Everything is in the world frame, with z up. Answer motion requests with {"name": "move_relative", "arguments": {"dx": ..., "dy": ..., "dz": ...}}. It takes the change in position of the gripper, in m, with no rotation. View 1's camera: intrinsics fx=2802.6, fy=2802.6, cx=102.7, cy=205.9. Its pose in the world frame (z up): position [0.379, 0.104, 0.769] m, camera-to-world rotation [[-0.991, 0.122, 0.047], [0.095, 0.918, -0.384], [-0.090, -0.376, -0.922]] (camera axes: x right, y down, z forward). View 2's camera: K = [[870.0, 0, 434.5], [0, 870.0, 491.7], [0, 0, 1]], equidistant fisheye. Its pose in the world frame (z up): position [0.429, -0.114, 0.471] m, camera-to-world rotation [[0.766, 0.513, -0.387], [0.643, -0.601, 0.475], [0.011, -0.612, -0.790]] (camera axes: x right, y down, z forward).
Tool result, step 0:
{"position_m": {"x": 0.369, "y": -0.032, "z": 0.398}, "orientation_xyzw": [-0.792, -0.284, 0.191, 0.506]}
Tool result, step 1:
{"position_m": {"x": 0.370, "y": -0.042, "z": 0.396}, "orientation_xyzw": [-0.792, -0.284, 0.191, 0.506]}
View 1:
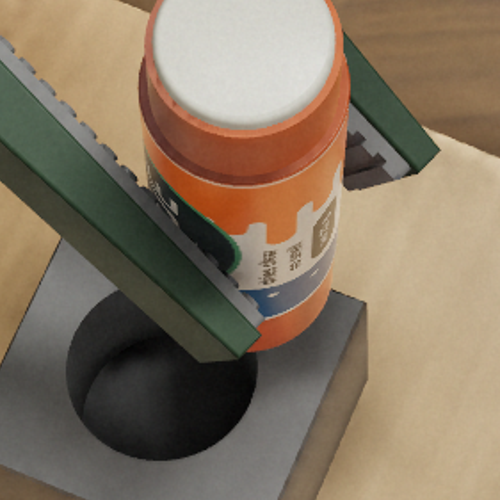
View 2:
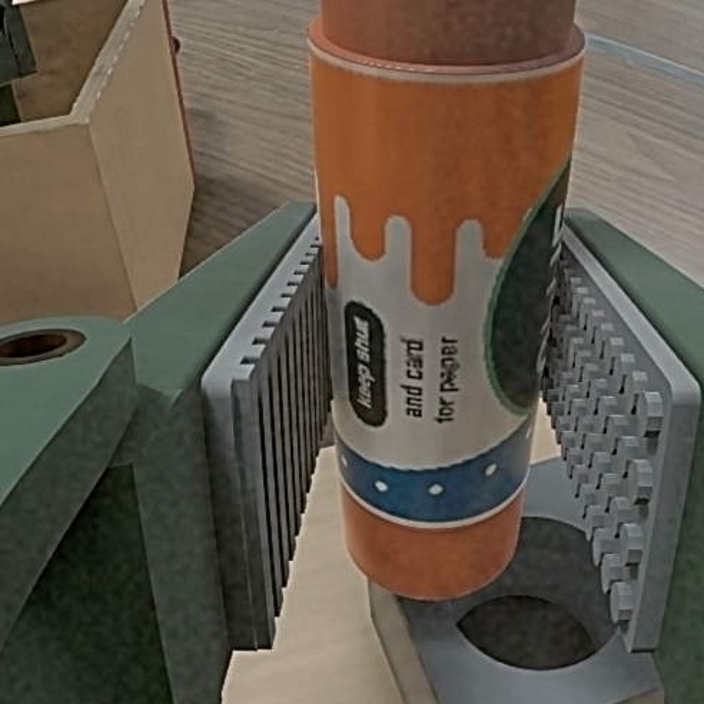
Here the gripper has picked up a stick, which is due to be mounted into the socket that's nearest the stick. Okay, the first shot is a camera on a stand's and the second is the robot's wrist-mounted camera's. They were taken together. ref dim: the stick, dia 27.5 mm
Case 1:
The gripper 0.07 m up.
{"name": "move_relative", "arguments": {"dx": 0.000, "dy": 0.000, "dz": 0.070}}
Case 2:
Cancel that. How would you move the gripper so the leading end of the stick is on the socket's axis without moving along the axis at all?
{"name": "move_relative", "arguments": {"dx": 0.015, "dy": 0.010, "dz": 0.000}}
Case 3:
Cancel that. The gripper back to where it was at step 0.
{"name": "move_relative", "arguments": {"dx": -0.001, "dy": 0.010, "dz": 0.002}}
